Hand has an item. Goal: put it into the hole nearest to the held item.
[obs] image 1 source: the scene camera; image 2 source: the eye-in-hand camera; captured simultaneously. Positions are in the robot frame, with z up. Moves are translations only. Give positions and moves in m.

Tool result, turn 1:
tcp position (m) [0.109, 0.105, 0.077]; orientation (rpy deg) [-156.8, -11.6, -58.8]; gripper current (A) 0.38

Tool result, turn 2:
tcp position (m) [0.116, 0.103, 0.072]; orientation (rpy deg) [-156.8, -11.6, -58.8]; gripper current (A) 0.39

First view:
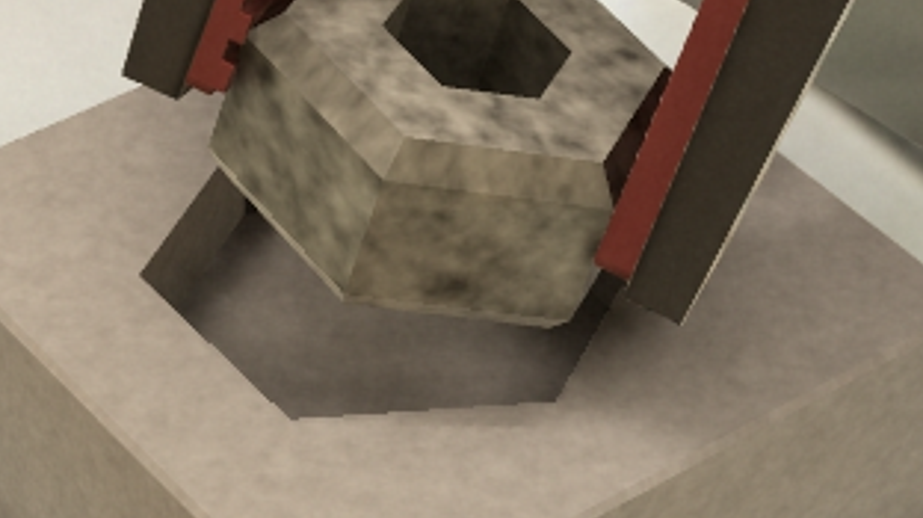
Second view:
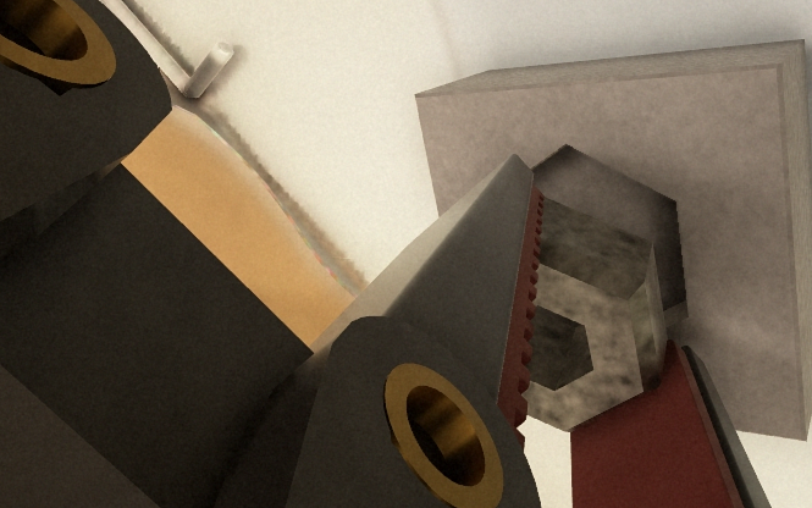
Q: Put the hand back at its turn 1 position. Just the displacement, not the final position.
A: [-0.007, 0.002, 0.005]
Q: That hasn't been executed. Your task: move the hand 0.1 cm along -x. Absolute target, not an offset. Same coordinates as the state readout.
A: [0.115, 0.103, 0.072]
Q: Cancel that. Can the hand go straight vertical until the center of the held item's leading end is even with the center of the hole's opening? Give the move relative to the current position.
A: [0.000, 0.000, -0.008]
